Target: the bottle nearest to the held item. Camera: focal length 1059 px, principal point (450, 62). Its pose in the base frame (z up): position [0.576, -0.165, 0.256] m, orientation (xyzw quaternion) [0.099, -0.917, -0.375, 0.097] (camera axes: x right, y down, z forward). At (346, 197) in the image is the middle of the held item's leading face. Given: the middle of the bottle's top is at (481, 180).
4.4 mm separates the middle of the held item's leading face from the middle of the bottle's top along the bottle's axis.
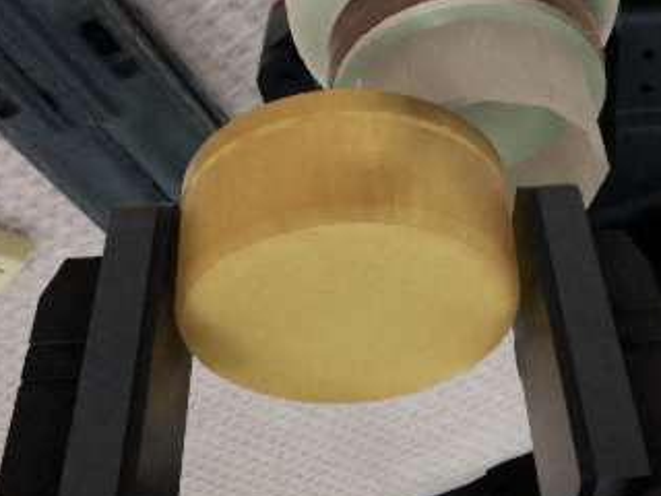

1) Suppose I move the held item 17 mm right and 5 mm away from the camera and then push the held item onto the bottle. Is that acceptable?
Yes. It's already straight, so go ahead.

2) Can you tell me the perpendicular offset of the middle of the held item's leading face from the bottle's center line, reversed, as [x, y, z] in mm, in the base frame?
[-18.1, -0.3, 0.0]

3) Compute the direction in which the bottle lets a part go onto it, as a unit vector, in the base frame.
[0.00, 0.00, -1.00]

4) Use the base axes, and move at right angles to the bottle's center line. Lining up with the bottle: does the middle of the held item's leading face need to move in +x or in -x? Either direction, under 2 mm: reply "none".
-x

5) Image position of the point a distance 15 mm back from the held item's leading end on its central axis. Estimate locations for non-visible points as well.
(350, 302)

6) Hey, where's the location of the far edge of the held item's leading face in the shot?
(362, 285)

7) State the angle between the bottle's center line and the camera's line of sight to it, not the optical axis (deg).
52 degrees

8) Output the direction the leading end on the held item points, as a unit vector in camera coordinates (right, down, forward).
[-0.09, -0.71, 0.70]

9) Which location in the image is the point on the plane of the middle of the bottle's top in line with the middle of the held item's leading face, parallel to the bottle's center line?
(345, 170)

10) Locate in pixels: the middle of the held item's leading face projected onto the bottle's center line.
(485, 207)
